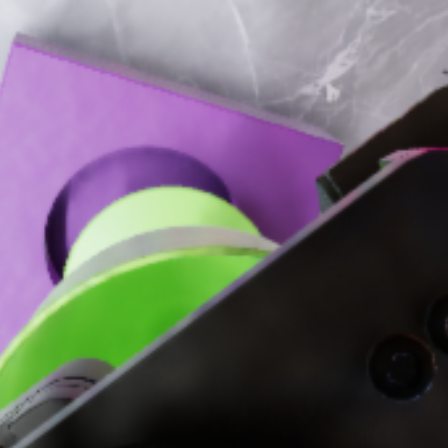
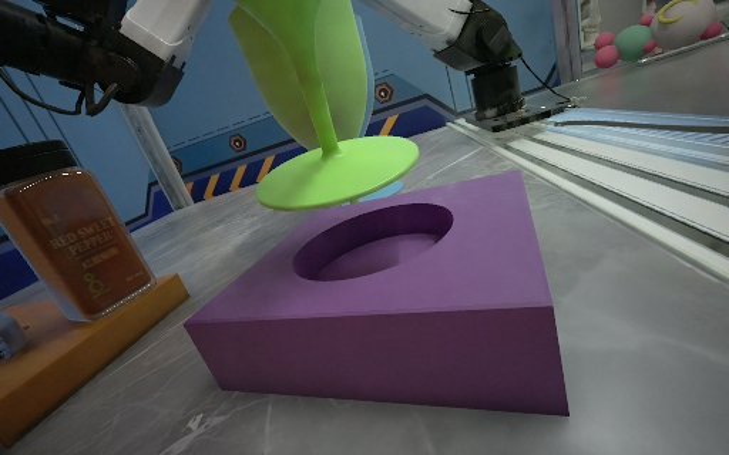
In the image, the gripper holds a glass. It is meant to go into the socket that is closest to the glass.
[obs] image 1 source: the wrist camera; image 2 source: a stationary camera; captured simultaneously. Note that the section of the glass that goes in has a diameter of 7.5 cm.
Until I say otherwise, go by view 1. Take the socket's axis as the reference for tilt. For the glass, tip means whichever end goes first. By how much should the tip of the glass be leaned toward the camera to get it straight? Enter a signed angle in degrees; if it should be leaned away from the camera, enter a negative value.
11°
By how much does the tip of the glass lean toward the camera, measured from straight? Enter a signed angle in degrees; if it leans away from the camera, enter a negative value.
-11°
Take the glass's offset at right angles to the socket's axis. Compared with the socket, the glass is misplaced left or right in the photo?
Right
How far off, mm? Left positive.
-4 mm
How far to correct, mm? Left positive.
4 mm
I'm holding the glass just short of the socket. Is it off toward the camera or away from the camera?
It's off away from the camera.
